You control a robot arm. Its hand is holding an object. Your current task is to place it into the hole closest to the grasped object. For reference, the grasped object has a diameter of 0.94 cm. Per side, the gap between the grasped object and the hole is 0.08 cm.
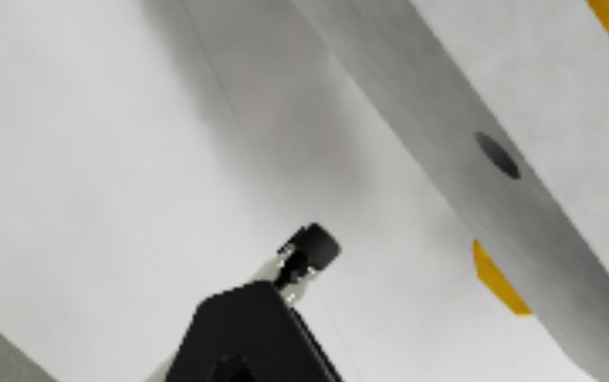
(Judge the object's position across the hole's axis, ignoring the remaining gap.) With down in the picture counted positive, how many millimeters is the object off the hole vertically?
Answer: -7.8 mm

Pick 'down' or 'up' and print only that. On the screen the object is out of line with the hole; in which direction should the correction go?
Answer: down

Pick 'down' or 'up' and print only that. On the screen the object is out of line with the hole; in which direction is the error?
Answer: up

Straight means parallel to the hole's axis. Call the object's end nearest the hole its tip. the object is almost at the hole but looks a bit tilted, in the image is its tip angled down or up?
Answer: its tip is angled up.

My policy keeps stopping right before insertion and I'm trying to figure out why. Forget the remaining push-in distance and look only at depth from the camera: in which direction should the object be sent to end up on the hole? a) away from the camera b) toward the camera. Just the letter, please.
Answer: b

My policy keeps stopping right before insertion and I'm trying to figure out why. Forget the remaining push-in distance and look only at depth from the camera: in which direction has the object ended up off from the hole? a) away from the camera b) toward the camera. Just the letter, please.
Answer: a

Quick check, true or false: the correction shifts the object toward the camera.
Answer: True

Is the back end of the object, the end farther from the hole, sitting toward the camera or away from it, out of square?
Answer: Toward the camera

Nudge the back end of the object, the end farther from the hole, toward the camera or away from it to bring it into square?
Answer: Away from it
